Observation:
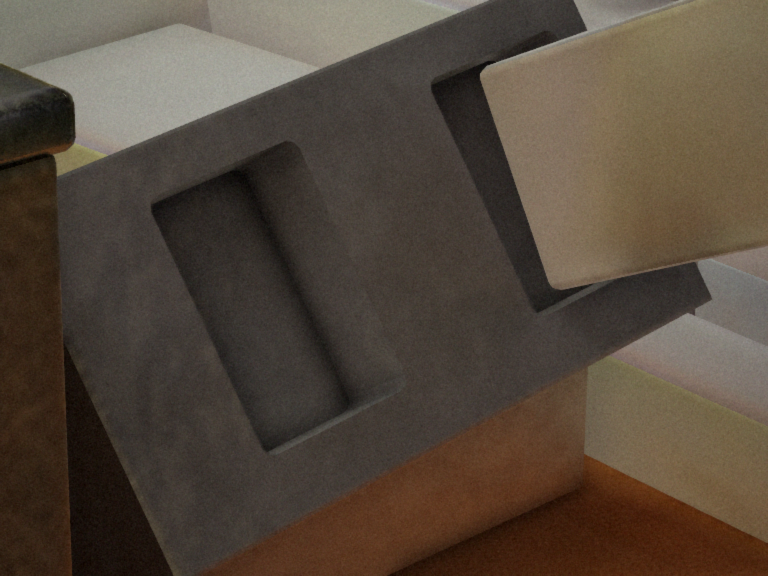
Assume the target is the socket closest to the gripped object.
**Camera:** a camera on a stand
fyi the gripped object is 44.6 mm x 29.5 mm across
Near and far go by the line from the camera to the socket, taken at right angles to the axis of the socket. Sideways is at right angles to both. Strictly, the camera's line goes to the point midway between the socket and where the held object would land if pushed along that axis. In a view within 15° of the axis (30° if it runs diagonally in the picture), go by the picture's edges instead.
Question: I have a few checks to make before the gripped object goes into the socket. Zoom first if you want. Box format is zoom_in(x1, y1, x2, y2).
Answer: zoom_in(308, 0, 768, 460)
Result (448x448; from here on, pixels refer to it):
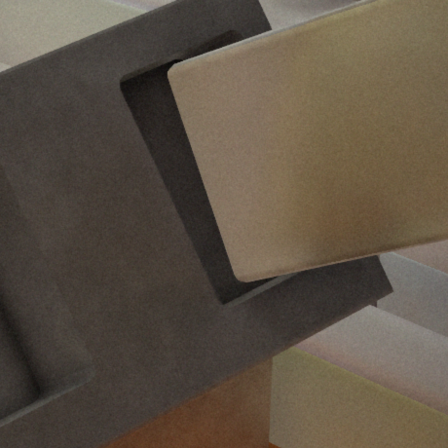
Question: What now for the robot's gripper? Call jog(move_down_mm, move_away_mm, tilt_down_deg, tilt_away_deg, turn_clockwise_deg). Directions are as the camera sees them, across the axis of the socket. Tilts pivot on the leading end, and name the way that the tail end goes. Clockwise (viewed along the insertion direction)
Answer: jog(0.0, -0.8, -6, 1, -3)
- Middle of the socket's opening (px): [231, 166]
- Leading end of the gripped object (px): [251, 157]
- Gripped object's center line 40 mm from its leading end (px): [387, 120]
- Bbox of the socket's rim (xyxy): [115, 26, 342, 311]
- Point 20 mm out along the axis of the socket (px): [293, 137]
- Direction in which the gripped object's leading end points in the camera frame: [-0.57, 0.13, 0.81]
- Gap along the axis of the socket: 5.7 mm
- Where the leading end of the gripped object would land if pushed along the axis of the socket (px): [234, 165]
